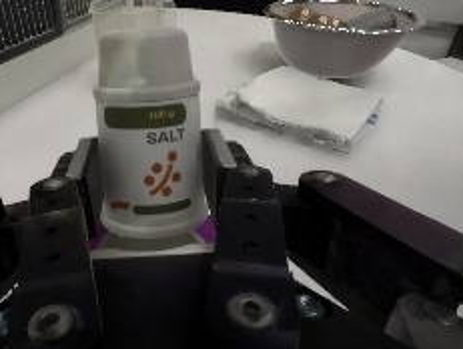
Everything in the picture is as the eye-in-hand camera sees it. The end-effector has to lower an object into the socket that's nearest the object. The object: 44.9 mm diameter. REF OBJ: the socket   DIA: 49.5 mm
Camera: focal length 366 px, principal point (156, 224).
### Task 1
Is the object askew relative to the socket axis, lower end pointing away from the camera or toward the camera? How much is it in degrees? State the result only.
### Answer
14.9 degrees toward

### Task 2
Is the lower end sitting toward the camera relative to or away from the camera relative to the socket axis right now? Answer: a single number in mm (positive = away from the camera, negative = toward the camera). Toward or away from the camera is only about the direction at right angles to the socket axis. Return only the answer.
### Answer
-4

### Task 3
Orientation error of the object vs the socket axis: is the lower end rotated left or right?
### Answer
right

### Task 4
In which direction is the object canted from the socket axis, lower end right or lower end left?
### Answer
right
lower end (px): (154, 214)
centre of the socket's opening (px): (152, 254)
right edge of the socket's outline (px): (204, 256)
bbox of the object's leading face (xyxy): [101, 194, 208, 240]
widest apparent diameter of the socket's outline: 104 px
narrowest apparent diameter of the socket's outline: 76 px
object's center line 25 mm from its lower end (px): (151, 156)
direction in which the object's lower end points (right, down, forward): [0.05, 0.89, 0.44]
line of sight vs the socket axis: 44.0 degrees
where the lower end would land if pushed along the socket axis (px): (153, 261)
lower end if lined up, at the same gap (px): (154, 208)
